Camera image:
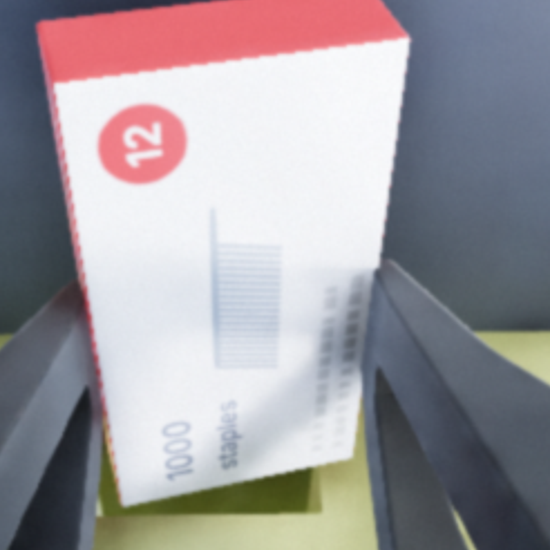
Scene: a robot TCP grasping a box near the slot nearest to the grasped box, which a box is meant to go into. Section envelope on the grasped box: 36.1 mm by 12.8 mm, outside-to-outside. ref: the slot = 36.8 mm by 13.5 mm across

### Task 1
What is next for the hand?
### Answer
Swing the box's tail end 5° nearer to the camera, pivoting on its leading end. Roll it 14° clockwise, as seen from its tail end. Shift the box 4.3 mm to the left and 2.3 mm nearer to the camera. Then guide it straight in.
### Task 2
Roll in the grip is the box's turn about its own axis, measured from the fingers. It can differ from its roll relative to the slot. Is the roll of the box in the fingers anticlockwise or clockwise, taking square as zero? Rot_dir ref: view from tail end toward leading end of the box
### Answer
Anticlockwise
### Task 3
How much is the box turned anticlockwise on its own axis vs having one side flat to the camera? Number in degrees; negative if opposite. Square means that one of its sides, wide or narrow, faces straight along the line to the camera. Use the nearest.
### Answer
+14
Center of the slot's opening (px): [202, 477]
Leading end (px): [229, 451]
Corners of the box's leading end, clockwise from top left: [106, 444], [327, 399], [353, 459], [121, 508]
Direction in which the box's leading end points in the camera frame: [-0.01, 0.66, 0.75]
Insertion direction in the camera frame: [-0.02, 0.58, 0.81]
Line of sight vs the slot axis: 33°
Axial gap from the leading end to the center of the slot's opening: 3.6 mm
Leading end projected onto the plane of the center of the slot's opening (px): [229, 464]
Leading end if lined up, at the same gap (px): [201, 464]
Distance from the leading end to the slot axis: 4.9 mm
